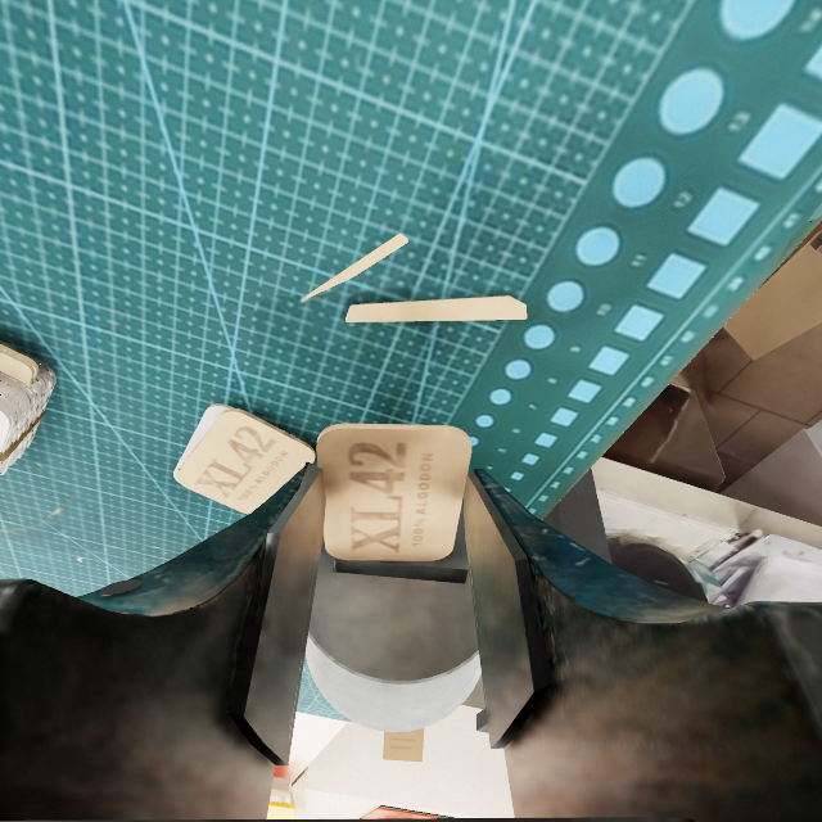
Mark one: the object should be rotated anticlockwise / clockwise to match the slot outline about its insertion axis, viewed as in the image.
clockwise
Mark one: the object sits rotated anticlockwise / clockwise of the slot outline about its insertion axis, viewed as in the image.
anticlockwise
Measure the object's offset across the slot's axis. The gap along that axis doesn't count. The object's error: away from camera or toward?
Away from the camera.
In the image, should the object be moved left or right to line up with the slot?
Right
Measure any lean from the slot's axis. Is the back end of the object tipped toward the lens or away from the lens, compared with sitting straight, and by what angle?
Away from the lens, 1.7°
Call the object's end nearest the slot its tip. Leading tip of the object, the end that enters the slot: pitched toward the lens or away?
Toward the lens
